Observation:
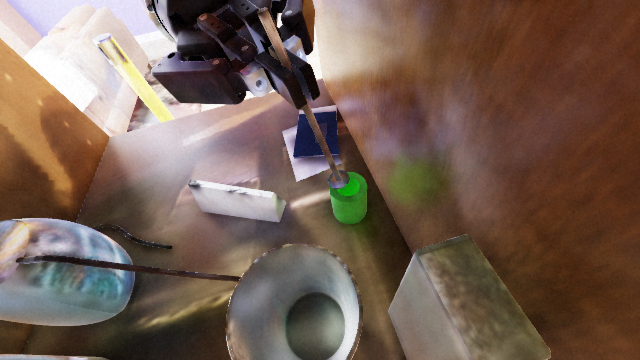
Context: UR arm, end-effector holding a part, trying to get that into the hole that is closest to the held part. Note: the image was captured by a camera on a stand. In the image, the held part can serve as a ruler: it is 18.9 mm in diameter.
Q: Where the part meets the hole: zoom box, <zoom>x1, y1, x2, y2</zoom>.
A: <zoom>270, 110, 380, 220</zoom>
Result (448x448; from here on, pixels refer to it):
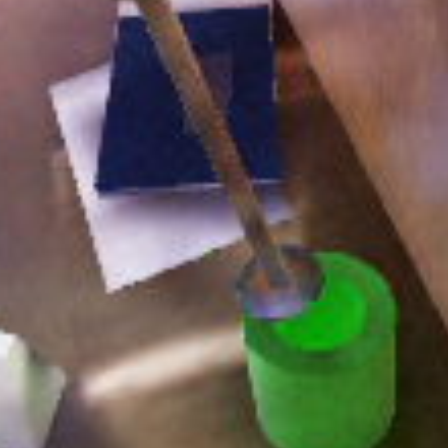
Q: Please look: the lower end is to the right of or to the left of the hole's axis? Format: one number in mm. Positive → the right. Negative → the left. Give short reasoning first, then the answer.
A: Lower end at (281, 285), hole at (317, 310)
Gap along the axis ≈ 4.4 mm
Pushed straight in, it lands at (283, 297)
Its miss has a component of 32.2 px to the left
Scale that way ≈ 4.67 px/mm
Offset = 32.2 / 4.67 = 6.9 mm
Final answer: -6.9
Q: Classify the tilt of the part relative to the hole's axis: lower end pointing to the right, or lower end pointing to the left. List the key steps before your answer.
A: Lower end at (281, 285)
50 mm back along its center line: (208, 124)
If it were straight, that would be at (259, 114)
The difference has a component of 51.7 px to the left
At about 5.72 px/mm, that's 51.7 / 5.72 = 9.0 mm
Its rear end leans asin(9.0 / 50) = 10° that way, so its lower end points to the right
Final answer: Right
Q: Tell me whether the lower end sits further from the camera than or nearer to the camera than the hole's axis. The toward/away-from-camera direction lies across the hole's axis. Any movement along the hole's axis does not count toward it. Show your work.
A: Lower end at (281, 285), hole at (317, 310)
Gap along the axis ≈ 4.4 mm
Pushed straight in, it lands at (283, 297)
Its miss has a component of 17.2 px further from the camera
Scale that way ≈ 3.78 px/mm
Offset = 17.2 / 3.78 = 4.6 mm
Final answer: Further
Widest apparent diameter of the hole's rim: 94 px
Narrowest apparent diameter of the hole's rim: 76 px
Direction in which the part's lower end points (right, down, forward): [0.31, 0.57, 0.76]
